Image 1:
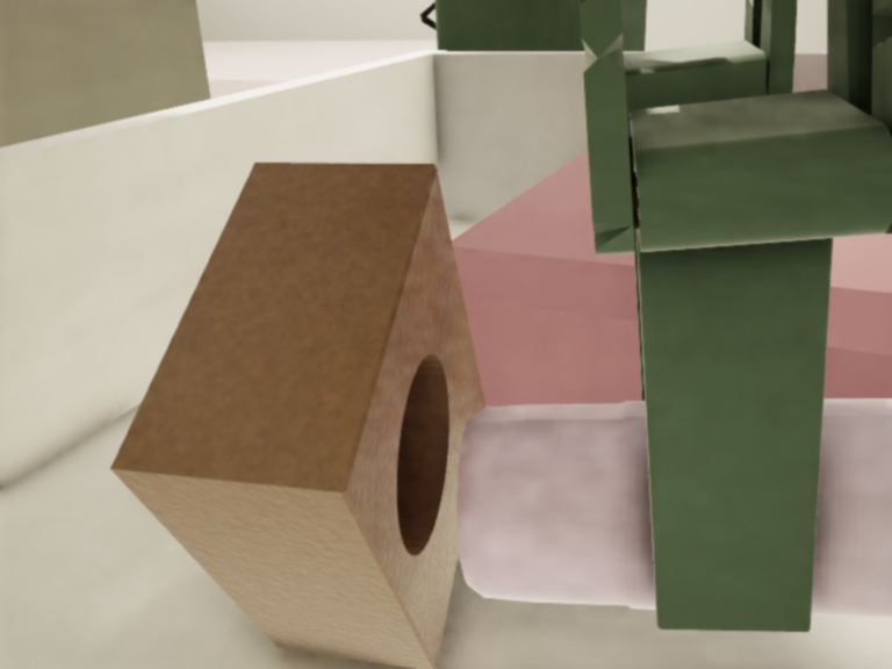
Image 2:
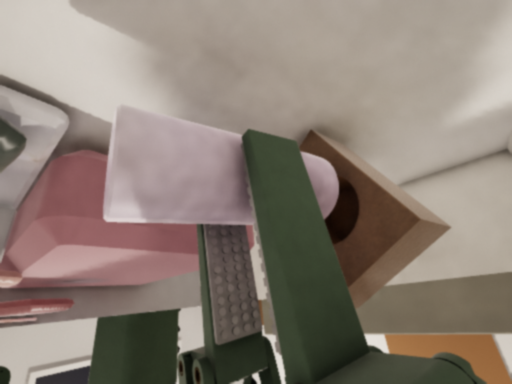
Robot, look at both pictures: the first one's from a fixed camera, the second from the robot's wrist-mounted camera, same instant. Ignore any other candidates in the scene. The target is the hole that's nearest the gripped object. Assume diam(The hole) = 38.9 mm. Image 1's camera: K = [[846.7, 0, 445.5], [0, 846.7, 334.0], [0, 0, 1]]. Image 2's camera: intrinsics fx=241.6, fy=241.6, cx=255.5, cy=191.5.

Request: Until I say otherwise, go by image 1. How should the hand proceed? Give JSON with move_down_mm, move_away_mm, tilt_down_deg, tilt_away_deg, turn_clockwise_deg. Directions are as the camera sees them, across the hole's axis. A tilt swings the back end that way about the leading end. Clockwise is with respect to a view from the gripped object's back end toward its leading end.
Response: {"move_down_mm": -8.2, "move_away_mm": -3.7, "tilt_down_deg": 5, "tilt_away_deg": -1, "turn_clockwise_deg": 0}
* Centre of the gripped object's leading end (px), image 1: (472, 500)
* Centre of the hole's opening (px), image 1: (425, 453)
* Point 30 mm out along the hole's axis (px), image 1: (580, 467)
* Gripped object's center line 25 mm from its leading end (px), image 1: (602, 502)
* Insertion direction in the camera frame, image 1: [-0.97, -0.05, 0.23]
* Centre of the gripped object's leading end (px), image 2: (314, 190)
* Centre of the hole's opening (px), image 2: (326, 209)
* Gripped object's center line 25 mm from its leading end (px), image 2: (278, 185)
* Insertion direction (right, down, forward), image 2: [0.80, 0.17, 0.58]
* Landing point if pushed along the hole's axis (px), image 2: (324, 193)
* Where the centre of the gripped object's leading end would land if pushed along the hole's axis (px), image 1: (426, 495)

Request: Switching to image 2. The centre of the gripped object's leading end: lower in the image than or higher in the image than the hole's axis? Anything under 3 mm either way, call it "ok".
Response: Higher

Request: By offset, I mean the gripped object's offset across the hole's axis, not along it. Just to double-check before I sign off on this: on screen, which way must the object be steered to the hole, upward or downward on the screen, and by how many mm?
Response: Downward, 8.3 mm

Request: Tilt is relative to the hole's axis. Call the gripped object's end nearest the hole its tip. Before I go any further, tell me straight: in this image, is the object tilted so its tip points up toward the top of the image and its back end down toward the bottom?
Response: Yes
